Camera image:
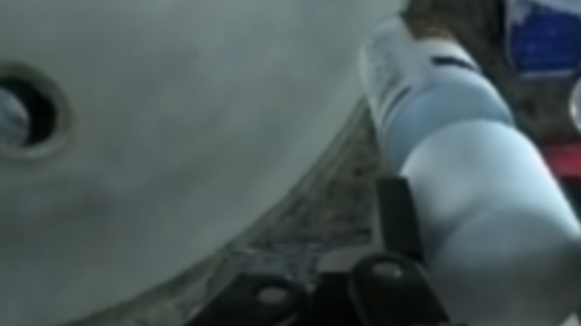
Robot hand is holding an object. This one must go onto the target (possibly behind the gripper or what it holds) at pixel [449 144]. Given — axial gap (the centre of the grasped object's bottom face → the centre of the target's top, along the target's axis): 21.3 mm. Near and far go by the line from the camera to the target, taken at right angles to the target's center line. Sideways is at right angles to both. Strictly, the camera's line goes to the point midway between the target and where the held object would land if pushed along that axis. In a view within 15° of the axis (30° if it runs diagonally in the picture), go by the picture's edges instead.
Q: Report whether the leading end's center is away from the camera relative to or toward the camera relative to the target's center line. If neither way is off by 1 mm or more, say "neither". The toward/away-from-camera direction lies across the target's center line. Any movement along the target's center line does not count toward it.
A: Away
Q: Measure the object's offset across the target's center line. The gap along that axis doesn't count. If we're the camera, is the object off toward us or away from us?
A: away from us
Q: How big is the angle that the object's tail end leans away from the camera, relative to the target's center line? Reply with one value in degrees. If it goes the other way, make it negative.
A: -2
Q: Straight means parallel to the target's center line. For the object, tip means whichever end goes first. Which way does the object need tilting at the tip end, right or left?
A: Left
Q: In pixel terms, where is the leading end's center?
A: [471, 188]
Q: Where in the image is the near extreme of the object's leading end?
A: [441, 126]
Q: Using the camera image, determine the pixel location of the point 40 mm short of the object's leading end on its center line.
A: [504, 279]
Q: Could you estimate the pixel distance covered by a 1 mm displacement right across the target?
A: 3.9
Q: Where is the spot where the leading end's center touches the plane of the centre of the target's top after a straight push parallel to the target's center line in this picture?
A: [454, 153]
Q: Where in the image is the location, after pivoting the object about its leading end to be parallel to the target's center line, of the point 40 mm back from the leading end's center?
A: [516, 280]
